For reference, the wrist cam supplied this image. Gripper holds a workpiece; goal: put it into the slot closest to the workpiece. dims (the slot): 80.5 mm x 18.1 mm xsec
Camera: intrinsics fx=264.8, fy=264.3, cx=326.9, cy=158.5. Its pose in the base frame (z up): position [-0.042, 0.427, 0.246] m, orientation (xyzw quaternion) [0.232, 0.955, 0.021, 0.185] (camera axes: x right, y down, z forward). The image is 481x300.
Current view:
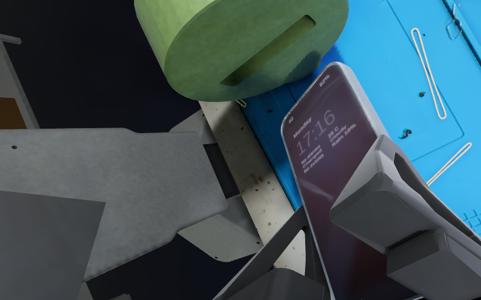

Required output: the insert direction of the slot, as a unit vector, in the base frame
[0.00, -1.00, 0.00]

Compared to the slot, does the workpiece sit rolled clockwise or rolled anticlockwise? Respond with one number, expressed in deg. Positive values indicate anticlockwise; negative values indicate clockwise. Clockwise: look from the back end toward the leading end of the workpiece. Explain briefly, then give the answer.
Across its leading end, its midline runs from (287, 120) to (335, 63)
Matched to the slot, that would run from (279, 117) to (342, 69)
So it's rolled about 16° anticlockwise
Answer: 16

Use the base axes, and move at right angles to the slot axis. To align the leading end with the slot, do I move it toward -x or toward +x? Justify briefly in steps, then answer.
Move to the right ≈ -14.9 mm, along [-0.94, 0.00, -0.35]
Move away from the viewer ≈ -16.1 mm, along [0.35, 0.00, -0.94]
x: -14.9 × -0.94 + -16.1 × 0.35 = 8.4 mm
Answer: +x

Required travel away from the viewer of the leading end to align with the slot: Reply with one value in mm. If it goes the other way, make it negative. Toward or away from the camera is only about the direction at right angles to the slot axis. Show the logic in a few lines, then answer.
Leading end at (309, 94), slot at (266, 54)
Gap along the axis ≈ 34.3 mm
Pushed straight in, it lands at (289, 55)
Its miss has a component of 10.6 px away from the viewer
Scale that way ≈ 0.66 px/mm
Offset = 10.6 / 0.66 = 16.1 mm
Answer: -16.1

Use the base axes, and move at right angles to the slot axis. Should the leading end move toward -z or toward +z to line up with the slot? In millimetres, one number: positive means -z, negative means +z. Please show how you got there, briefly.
Move to the right ≈ -14.9 mm, along [-0.94, 0.00, -0.35]
Move away from the viewer ≈ -16.1 mm, along [0.35, 0.00, -0.94]
z: -14.9 × -0.35 + -16.1 × -0.94 = 20.3 mm
Answer: -20.3

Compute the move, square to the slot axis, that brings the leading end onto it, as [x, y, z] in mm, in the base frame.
[8.2, 0.0, 20.3]

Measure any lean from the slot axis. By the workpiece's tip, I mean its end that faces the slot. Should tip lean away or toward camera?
toward

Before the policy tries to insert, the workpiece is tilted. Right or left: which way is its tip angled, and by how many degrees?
Right, 4 degrees
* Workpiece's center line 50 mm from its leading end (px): (331, 147)
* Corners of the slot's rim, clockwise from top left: (218, 83), (306, 13), (317, 23), (234, 87)
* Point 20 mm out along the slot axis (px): (278, 79)
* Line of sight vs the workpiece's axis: 48°
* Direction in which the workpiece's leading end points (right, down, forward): [-0.32, -0.82, 0.48]
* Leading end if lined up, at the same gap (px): (288, 97)
